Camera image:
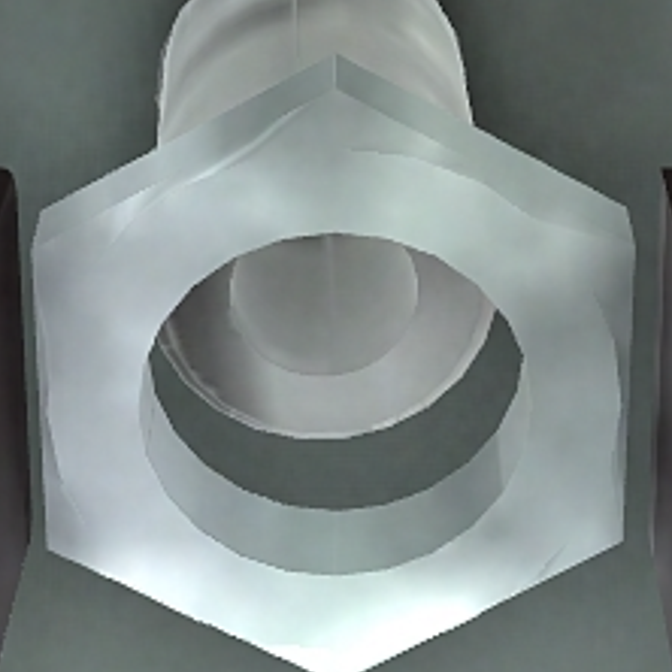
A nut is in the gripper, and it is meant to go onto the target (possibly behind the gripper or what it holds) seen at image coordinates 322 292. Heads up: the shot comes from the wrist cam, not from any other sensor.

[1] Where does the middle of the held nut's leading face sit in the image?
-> (336, 349)
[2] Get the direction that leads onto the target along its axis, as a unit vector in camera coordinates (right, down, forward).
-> [-0.09, -0.36, 0.93]
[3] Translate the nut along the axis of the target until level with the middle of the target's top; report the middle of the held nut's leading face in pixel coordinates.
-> (335, 320)
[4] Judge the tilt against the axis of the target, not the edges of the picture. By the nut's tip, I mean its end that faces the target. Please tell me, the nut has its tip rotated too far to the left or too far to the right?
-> Too far to the right.
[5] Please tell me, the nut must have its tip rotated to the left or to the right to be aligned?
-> To the left.
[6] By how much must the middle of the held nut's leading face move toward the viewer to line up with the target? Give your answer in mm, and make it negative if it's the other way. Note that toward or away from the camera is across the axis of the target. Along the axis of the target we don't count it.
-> 1.0
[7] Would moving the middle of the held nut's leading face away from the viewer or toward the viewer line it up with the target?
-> Toward
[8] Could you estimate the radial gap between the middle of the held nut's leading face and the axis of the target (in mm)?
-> 1.0
